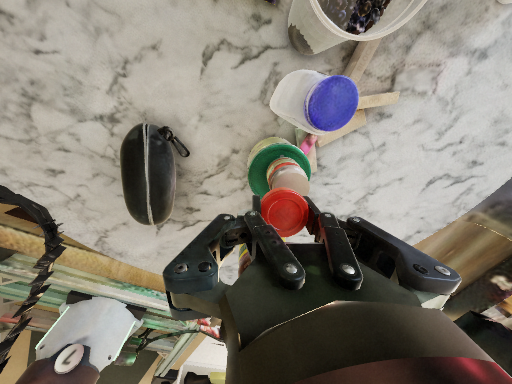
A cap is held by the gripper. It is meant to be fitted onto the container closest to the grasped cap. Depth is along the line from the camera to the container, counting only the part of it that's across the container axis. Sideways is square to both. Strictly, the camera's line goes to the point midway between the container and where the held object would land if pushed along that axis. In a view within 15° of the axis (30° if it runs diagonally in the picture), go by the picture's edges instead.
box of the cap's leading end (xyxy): [258, 187, 304, 231]
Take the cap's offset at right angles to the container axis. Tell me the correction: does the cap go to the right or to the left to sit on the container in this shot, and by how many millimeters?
To the right, 17.3 millimeters
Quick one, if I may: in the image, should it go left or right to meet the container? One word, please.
right
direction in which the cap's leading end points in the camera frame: [-0.03, -0.24, 0.97]
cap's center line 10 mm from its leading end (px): (283, 213)
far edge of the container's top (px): (297, 204)
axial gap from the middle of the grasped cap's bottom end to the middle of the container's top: 2.88 cm
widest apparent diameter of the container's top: 37 px
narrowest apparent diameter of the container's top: 31 px
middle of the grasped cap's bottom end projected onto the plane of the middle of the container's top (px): (276, 195)
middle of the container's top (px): (291, 190)
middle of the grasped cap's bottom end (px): (281, 209)
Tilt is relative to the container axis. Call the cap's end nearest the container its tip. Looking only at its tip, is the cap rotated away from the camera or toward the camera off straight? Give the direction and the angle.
Away from the camera, 12.6°
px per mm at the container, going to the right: 0.9
